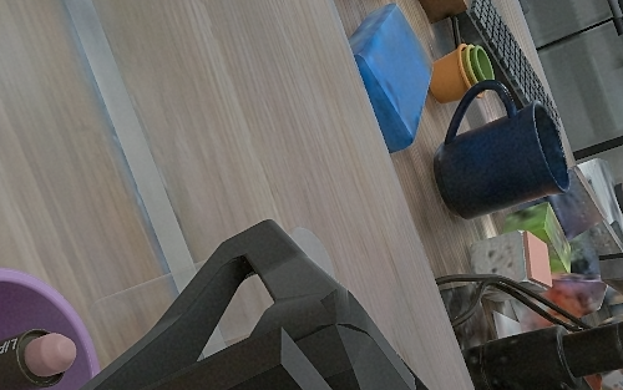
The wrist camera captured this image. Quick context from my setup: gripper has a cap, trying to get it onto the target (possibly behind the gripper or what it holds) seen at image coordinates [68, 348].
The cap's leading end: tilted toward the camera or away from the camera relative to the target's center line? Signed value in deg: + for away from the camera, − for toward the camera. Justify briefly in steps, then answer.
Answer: If it were straight, the cap would be seen about 46° from end-on
It's seen about 49° from end-on
Its rear end leans 49 - 46 = 3° away from the camera, so its leading end points toward the camera
Answer: -3
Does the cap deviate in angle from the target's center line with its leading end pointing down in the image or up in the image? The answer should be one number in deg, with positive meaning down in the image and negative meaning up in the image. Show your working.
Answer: Leading end at (116, 334)
30 mm back along its center line: (210, 303)
If it were straight, that would be at (208, 305)
The difference has a component of 1.4 px up in the image
At about 4.29 px/mm, that's 1.4 / 4.29 = 0.3 mm
Its rear end leans asin(0.3 / 30) = 1° that way, so its leading end points down in the image
Answer: 1
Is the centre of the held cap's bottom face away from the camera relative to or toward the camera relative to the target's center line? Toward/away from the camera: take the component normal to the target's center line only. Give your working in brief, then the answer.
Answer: Leading end at (116, 334), target at (68, 348)
Gap along the axis ≈ 12.5 mm
Pushed straight on, it lands at (81, 345)
Its miss has a component of 13.4 px away from the camera
Scale that way ≈ 2.99 px/mm
Offset = 13.4 / 2.99 = 4.5 mm
Answer: Away
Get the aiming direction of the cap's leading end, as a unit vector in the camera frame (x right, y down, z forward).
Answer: [-0.84, 0.30, 0.45]
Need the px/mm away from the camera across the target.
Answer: 3.0
